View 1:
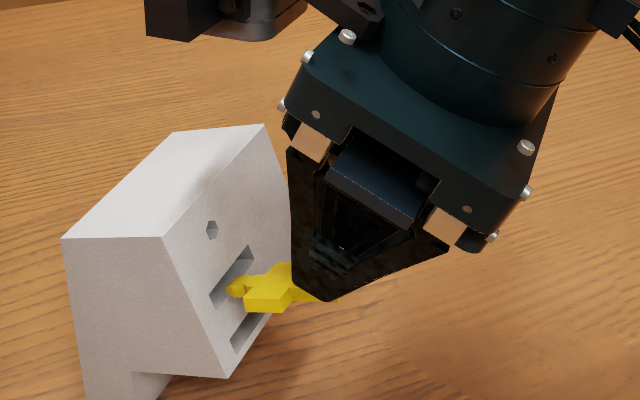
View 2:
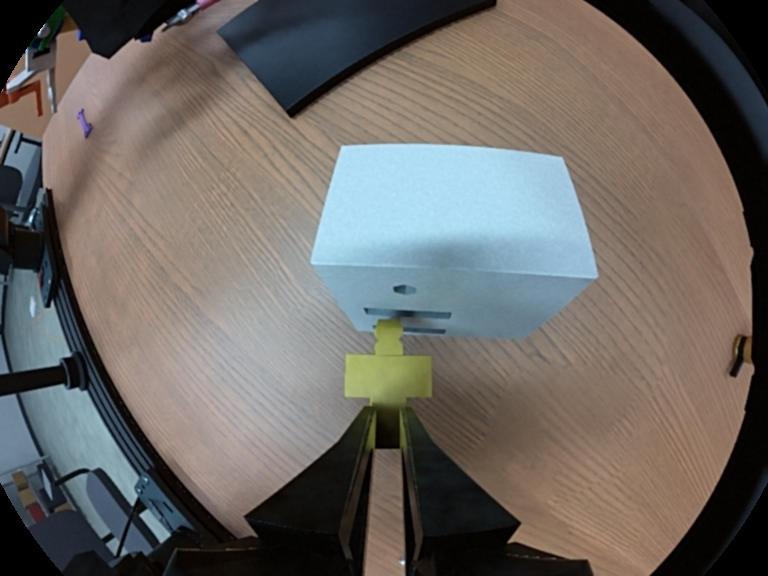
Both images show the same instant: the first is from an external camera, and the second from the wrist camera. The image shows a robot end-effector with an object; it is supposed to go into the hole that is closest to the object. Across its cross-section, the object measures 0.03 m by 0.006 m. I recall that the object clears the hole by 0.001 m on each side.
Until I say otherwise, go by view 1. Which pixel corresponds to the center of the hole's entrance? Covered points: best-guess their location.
[232, 276]

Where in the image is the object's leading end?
[230, 285]

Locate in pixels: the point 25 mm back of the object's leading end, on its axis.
[290, 286]

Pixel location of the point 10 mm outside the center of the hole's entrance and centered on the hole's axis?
[254, 276]

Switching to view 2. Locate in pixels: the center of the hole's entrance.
[407, 313]

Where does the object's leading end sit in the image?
[388, 319]

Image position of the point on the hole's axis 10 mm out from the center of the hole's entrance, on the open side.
[405, 340]

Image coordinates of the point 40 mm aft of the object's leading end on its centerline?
[387, 431]

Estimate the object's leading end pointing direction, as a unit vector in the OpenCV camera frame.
[0.01, -0.94, 0.34]

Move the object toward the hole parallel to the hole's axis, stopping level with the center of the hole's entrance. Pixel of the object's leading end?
[389, 311]

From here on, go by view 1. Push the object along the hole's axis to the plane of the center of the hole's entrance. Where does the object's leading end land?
[223, 285]

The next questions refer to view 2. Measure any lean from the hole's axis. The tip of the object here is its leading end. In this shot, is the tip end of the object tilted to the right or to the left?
It's tilted to the left.

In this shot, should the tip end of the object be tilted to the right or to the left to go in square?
It should be tilted to the right.

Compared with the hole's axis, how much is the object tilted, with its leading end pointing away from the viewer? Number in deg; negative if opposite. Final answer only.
-3

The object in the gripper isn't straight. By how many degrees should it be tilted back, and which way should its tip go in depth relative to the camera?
3°, tip away from the camera

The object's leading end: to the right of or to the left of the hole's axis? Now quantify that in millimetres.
Left, 6.7 mm

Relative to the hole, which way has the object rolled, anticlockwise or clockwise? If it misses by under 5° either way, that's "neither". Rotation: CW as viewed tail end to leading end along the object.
Clockwise

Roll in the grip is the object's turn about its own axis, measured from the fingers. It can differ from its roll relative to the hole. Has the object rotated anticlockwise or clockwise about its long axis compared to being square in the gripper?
Clockwise
